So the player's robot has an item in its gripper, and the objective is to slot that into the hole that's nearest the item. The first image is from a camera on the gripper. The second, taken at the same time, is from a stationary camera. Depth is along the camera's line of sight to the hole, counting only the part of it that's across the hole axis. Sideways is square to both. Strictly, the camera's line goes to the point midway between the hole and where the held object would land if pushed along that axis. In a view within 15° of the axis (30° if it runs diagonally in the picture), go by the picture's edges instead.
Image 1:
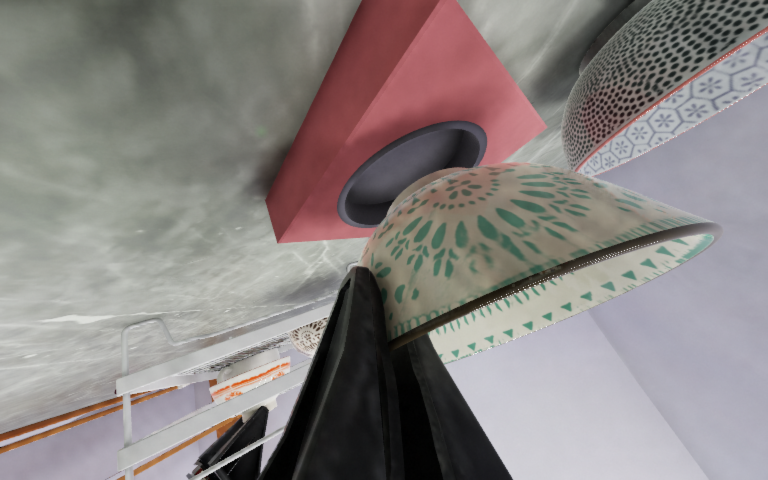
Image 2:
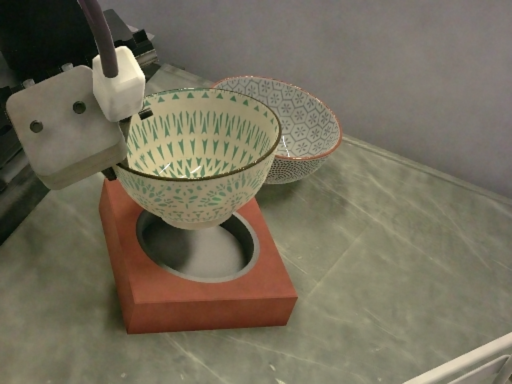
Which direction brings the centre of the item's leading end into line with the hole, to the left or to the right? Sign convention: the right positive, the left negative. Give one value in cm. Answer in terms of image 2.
0.7
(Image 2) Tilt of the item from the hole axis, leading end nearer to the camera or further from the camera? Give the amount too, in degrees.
Nearer, 1.3 degrees
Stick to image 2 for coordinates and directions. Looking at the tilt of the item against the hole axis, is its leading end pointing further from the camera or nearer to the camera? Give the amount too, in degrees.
Nearer, 1.3 degrees
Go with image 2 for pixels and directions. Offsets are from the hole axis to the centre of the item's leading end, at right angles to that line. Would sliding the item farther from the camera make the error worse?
Yes
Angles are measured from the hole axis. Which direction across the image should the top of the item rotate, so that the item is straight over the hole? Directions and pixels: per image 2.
Right
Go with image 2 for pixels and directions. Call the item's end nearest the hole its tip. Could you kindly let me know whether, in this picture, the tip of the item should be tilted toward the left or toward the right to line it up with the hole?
The tip should be tilted toward the left.
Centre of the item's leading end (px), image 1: [434, 210]
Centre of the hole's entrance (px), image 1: [412, 187]
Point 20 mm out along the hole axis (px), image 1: [427, 217]
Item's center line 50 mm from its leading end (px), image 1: [485, 301]
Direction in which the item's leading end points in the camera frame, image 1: [-0.28, -0.79, 0.55]
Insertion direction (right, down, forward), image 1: [-0.39, -0.87, 0.30]
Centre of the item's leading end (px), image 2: [196, 207]
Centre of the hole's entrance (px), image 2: [198, 236]
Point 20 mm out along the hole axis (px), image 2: [205, 215]
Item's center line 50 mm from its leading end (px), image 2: [192, 145]
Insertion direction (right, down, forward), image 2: [-0.26, 0.76, 0.60]
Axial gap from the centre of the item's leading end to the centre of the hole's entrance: 2.1 cm
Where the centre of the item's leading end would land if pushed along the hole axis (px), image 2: [190, 229]
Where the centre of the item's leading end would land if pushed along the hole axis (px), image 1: [417, 178]
